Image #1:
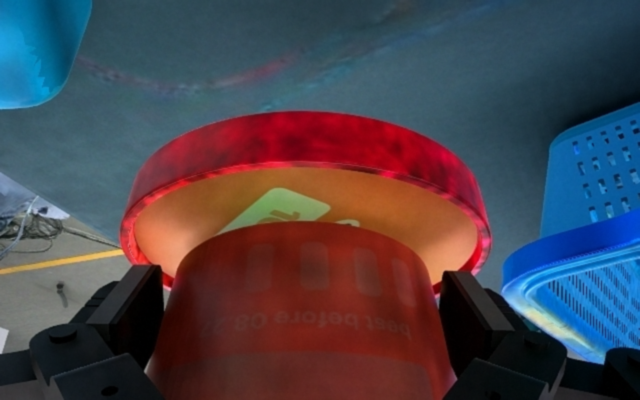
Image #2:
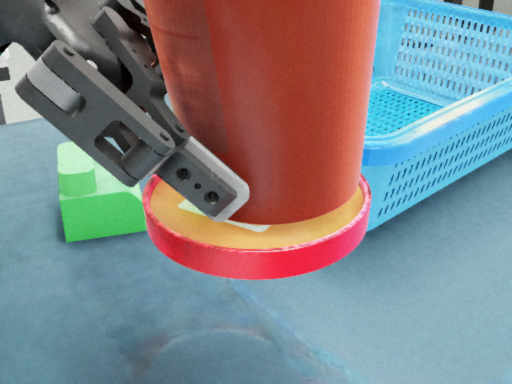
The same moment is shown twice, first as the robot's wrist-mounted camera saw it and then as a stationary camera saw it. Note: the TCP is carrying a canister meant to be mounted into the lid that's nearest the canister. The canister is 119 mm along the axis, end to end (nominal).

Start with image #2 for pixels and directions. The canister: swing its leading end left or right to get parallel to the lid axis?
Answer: Left
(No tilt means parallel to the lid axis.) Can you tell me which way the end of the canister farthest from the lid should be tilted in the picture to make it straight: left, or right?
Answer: Right
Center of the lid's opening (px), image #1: (306, 263)
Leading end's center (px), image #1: (303, 284)
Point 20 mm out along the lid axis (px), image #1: (305, 324)
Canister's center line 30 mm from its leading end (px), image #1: (302, 374)
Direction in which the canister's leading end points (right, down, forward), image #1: [-0.01, -0.83, 0.56]
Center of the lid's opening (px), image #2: (256, 189)
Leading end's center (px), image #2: (276, 183)
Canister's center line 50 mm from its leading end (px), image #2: (269, 90)
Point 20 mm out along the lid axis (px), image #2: (256, 153)
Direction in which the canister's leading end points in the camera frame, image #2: [0.08, 0.88, 0.47]
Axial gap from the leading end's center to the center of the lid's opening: 3.2 mm
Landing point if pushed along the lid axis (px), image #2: (276, 189)
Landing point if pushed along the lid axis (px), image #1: (303, 275)
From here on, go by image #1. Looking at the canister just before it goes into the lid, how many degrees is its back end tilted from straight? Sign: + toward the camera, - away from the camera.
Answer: +4°
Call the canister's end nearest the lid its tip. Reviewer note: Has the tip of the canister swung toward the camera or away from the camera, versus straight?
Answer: The tip has swung 4° away from the camera.
